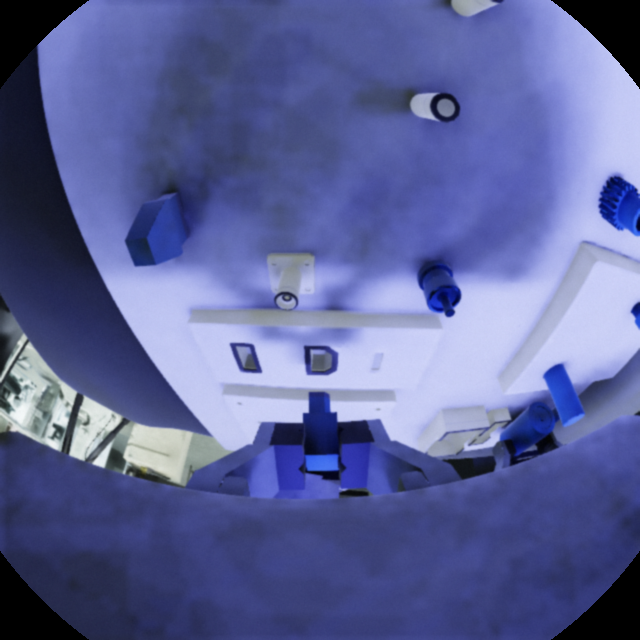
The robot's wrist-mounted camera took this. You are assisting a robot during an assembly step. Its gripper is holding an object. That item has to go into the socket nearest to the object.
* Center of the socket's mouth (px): (321, 361)
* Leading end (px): (319, 402)
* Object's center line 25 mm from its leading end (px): (321, 459)
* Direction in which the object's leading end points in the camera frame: [-0.03, -0.68, 0.73]
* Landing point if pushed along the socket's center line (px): (321, 356)
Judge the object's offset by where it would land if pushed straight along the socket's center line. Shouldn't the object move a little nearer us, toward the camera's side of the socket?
No
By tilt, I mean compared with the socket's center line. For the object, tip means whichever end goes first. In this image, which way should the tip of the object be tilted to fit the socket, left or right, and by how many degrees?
Right, 4 degrees
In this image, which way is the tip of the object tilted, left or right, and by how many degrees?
Left, 4 degrees
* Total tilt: 5 degrees
